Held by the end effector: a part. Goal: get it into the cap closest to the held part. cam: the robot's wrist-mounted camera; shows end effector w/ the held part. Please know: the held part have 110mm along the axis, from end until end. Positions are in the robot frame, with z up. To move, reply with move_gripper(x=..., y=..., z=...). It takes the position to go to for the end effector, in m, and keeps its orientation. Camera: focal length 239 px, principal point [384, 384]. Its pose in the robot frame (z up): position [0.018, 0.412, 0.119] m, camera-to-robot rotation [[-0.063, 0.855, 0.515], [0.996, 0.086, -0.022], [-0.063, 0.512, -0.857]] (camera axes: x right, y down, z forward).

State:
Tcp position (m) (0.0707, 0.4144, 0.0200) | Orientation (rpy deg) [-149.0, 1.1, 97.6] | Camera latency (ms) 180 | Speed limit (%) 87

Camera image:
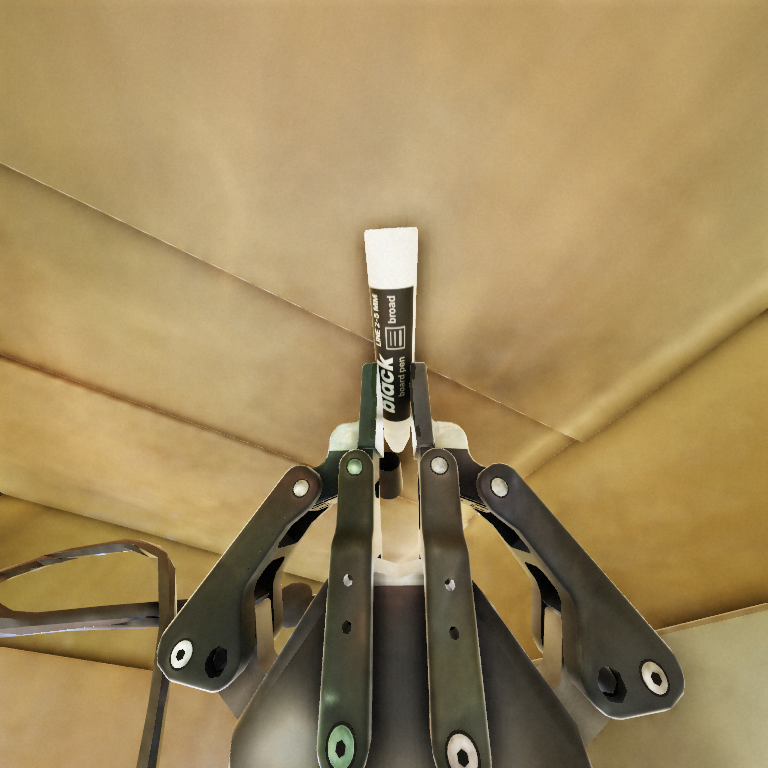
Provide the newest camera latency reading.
180 ms
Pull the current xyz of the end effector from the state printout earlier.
(0.0707, 0.4144, 0.0200)
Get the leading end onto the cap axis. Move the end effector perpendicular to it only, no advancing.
move_gripper(x=0.0712, y=0.4086, z=0.0238)
